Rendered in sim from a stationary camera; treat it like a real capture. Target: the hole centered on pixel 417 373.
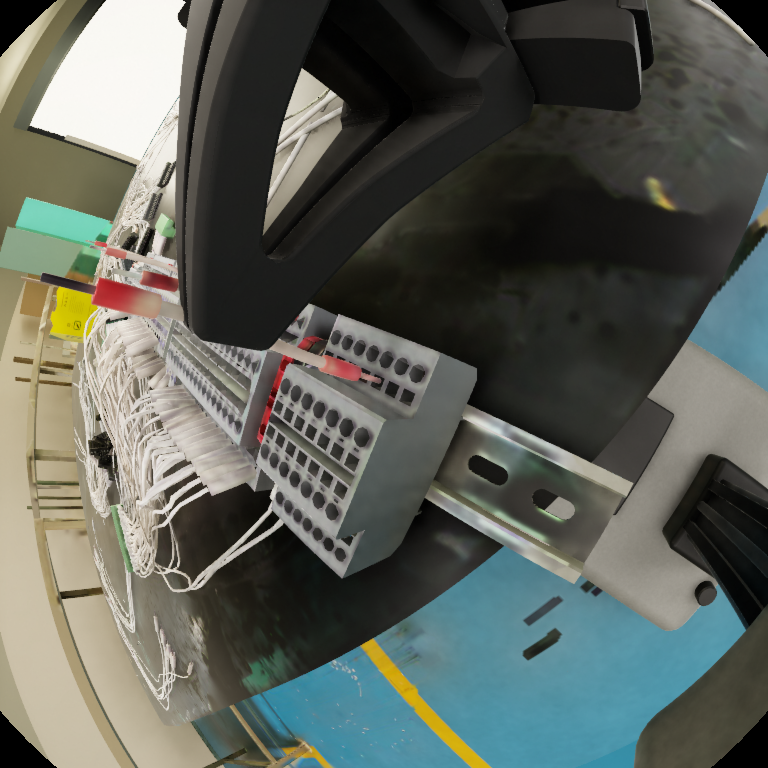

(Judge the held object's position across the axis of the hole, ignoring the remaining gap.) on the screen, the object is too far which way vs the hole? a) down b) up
a
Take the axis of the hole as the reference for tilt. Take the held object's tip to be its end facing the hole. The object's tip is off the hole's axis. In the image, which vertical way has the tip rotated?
Down
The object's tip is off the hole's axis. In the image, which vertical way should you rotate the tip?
Up
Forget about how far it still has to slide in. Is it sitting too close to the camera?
No
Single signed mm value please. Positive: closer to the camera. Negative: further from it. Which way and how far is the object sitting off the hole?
-9.6
